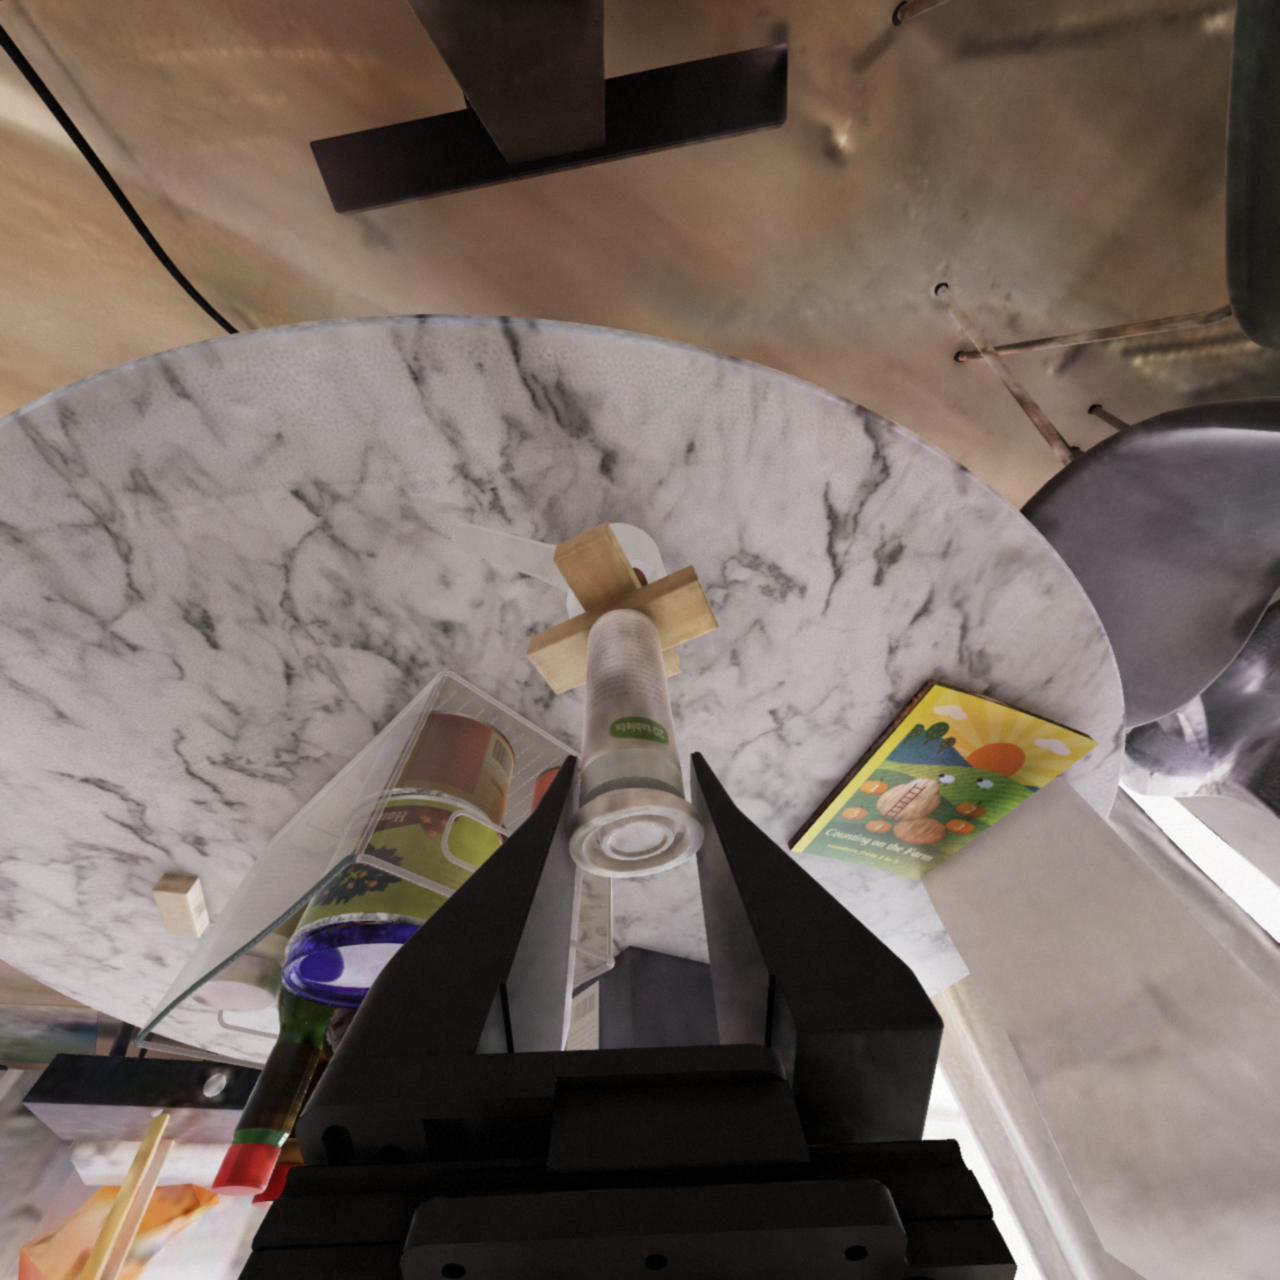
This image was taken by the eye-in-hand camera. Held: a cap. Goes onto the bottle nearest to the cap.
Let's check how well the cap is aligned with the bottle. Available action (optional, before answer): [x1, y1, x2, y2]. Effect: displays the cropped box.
[540, 740, 730, 930]
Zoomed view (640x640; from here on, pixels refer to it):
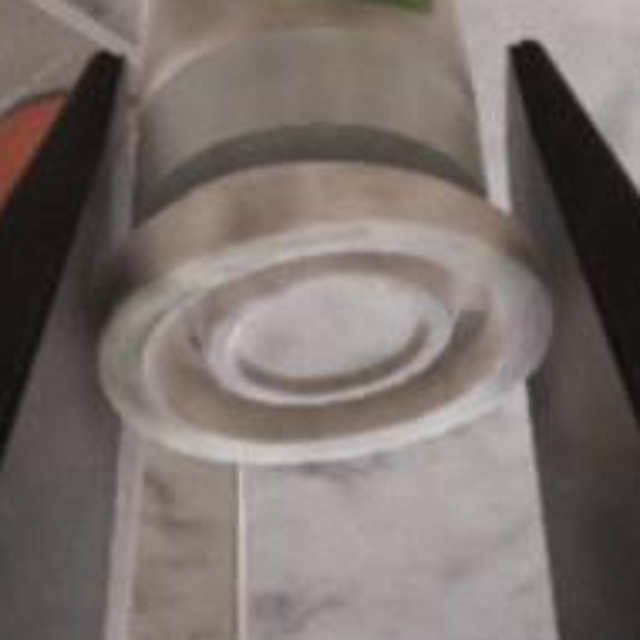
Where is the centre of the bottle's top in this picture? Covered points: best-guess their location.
(312, 244)
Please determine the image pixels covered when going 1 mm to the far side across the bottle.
8.1
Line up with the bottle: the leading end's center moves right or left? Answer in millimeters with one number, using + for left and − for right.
+0.6
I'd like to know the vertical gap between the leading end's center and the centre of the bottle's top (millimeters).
1.1 mm
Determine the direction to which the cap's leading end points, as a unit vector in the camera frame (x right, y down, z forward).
[-0.03, -0.60, 0.80]
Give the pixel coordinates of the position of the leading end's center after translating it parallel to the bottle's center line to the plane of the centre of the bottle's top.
(320, 261)
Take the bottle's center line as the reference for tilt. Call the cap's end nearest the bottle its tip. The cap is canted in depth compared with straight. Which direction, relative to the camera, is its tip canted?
Toward the camera
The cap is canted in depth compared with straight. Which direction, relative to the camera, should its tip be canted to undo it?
Away from the camera
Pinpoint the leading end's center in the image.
(321, 273)
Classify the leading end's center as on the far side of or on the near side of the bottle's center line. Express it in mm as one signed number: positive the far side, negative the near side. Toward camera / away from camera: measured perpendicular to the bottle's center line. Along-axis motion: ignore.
+2.1
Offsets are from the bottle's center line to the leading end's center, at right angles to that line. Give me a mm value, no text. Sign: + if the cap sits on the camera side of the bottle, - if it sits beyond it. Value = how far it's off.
-2.1
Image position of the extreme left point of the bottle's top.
(128, 256)
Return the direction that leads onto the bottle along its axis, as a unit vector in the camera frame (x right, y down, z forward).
[-0.05, -0.56, 0.83]
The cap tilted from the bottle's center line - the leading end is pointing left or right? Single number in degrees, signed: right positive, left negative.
+2
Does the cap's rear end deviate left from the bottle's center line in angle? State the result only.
yes
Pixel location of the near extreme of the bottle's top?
(306, 121)
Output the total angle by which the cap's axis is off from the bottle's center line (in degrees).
3°
